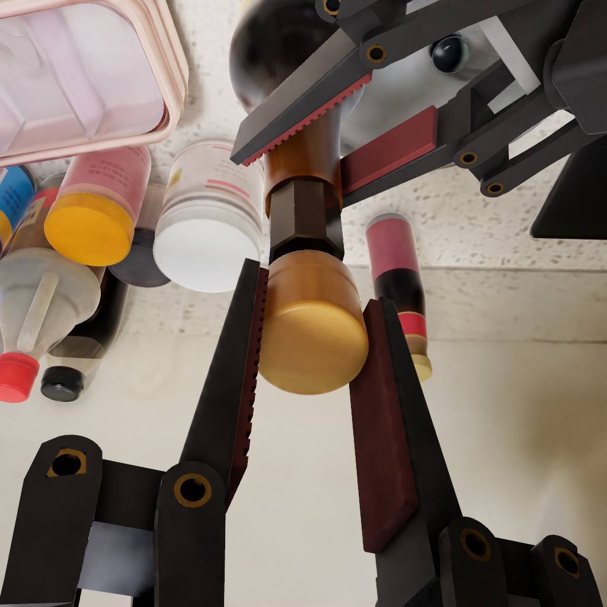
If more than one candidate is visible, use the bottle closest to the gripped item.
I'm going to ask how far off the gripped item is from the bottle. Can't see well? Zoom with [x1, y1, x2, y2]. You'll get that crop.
[150, 150, 430, 430]
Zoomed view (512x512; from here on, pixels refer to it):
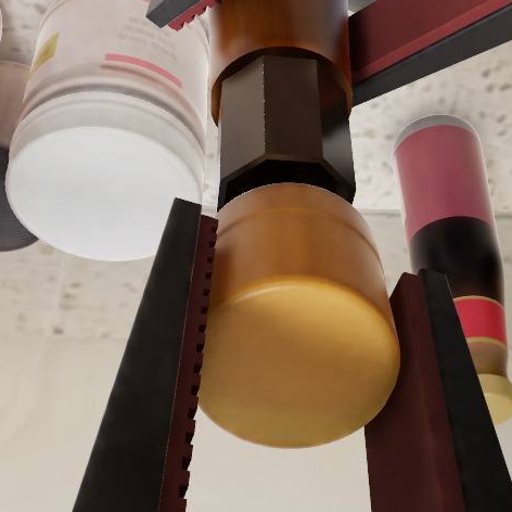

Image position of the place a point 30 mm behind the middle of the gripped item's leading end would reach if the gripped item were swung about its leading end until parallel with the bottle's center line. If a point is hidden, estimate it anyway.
(292, 404)

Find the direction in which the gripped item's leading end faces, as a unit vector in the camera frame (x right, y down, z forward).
[-0.02, -0.54, 0.84]

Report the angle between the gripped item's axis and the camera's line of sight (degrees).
31.6°

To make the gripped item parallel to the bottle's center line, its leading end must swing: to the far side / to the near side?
near side

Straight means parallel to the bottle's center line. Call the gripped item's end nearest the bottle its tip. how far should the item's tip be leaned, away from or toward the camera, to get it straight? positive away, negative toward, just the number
-18.8°

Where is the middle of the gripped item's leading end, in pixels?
(287, 262)

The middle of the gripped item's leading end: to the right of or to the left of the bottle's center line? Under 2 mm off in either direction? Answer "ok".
ok

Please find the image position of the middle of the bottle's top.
(284, 205)

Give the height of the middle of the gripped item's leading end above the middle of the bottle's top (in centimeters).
1.62 cm

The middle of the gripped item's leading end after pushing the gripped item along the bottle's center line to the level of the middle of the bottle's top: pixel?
(285, 198)

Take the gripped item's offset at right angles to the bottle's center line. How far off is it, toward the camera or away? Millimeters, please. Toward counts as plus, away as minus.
+2.0 mm

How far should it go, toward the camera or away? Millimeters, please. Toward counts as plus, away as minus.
-2.0 mm

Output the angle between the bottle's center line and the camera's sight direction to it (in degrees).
46.8°

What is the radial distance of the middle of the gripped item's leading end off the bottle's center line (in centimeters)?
0.20 cm
